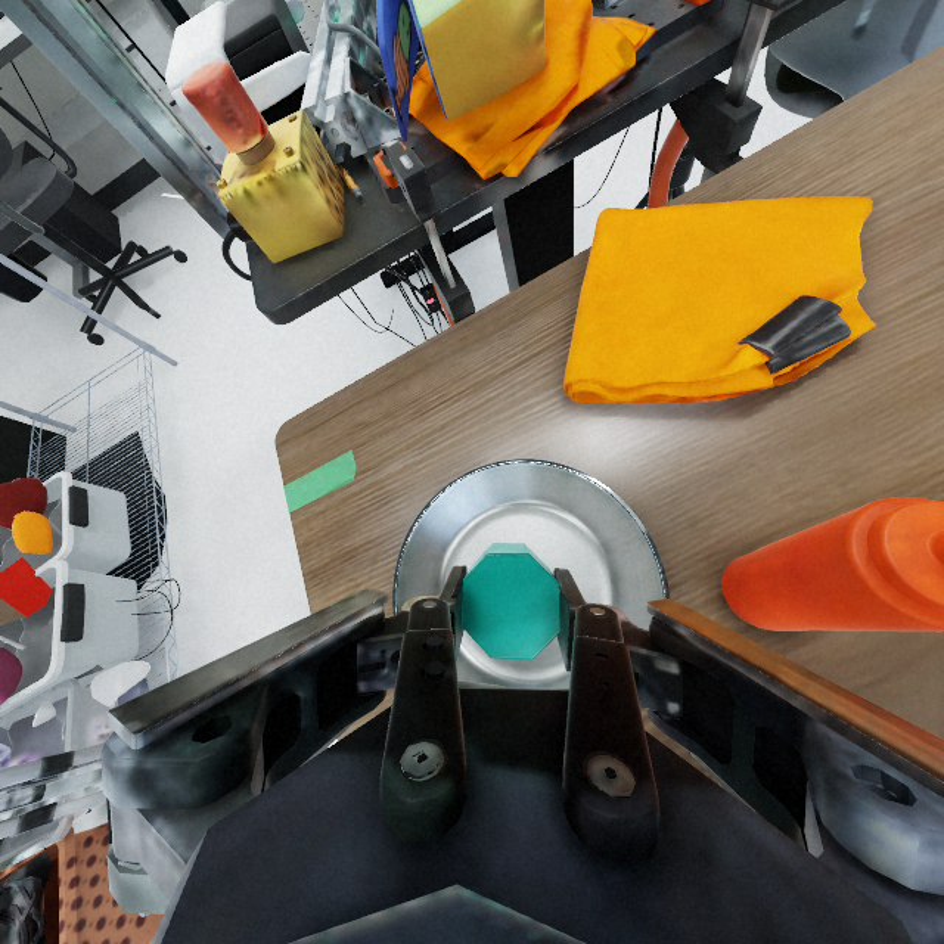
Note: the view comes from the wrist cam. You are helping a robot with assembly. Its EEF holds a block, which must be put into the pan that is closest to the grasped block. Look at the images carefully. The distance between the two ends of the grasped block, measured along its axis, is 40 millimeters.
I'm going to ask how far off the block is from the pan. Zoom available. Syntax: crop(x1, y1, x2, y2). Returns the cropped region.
crop(270, 370, 740, 840)
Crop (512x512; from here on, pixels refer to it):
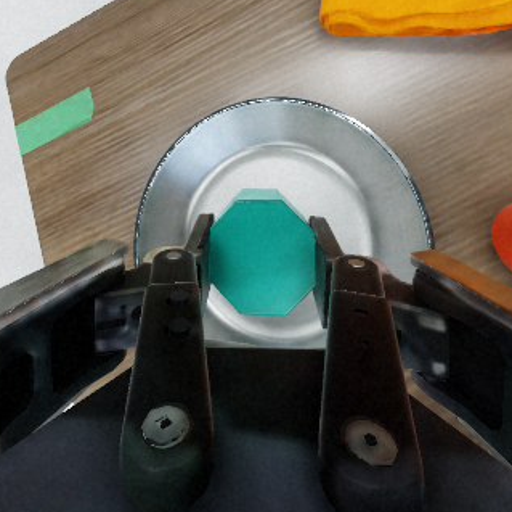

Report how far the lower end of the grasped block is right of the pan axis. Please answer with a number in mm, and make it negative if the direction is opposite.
-2.3

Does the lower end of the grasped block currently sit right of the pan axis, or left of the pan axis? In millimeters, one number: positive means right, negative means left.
-2.3

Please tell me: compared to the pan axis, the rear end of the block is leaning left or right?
right

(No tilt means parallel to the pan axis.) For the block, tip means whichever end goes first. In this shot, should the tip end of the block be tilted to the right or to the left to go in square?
It should be tilted to the right.

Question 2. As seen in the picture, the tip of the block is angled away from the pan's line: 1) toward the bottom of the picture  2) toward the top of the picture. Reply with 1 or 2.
2

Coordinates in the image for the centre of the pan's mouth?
[269, 234]

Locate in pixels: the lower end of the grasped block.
[261, 231]

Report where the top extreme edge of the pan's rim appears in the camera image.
[263, 102]

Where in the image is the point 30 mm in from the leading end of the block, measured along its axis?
[261, 249]

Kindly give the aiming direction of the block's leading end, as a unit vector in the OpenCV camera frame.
[0.10, 0.10, 0.99]

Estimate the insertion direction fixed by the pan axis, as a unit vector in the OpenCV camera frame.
[0.26, 0.33, 0.91]

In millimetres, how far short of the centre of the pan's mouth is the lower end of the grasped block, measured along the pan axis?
Hard to tell when looking along the axis: roughly 0 to 14 mm. A look from the side would help.

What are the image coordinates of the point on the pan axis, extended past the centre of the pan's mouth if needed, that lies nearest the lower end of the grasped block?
[266, 234]

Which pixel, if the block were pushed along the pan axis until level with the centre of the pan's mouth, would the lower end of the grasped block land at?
[264, 232]

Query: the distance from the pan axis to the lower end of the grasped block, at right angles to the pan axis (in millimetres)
2.5 mm
